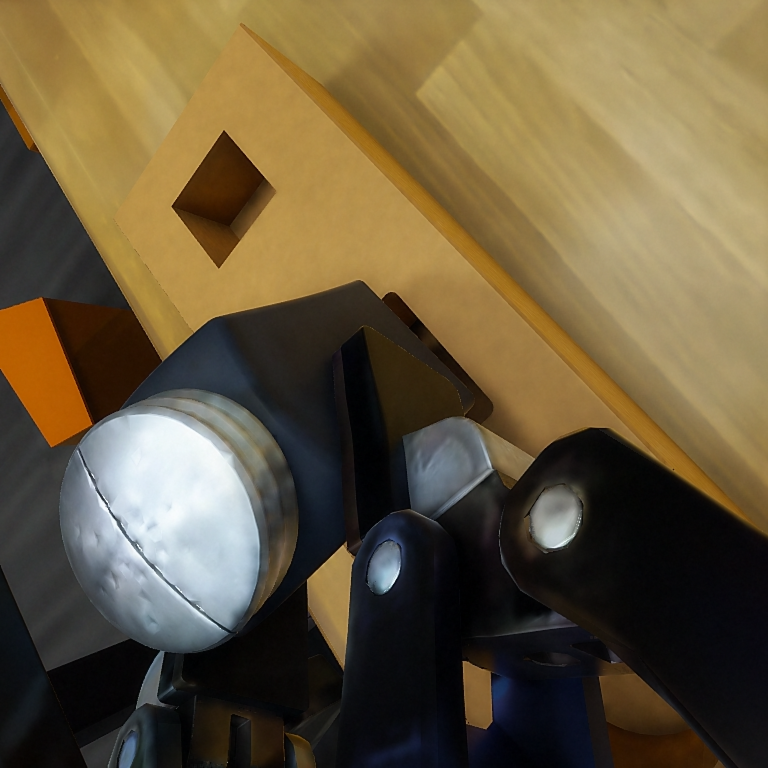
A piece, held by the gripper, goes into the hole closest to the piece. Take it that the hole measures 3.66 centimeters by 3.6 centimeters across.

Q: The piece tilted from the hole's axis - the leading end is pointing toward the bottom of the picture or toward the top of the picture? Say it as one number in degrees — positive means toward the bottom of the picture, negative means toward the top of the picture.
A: -14.9
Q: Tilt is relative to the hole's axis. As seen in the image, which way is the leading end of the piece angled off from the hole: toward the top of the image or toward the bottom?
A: top
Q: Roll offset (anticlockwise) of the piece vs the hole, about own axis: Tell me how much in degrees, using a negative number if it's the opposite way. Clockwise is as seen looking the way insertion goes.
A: -1.4
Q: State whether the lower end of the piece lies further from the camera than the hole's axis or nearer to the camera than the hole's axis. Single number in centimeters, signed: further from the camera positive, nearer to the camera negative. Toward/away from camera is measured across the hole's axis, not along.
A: 0.15
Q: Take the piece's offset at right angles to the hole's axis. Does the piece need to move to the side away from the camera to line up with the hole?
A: No
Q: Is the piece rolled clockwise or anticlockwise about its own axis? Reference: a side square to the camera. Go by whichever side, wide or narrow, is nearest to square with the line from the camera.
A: Anticlockwise
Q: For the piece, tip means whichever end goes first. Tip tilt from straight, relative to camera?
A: 7.2° away from the camera.
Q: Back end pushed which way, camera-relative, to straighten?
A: Away from the camera.
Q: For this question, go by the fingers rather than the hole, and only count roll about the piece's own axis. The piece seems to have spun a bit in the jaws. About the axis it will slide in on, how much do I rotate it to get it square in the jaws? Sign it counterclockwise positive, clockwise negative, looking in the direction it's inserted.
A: -3.8°
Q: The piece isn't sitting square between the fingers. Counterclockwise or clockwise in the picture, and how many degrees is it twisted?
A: Counterclockwise, 3.8°
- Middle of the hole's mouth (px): (386, 403)
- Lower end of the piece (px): (364, 393)
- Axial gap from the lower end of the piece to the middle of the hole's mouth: 0.69 cm
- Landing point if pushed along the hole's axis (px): (380, 393)
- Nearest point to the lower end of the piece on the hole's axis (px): (370, 403)
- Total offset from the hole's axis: 0.27 cm
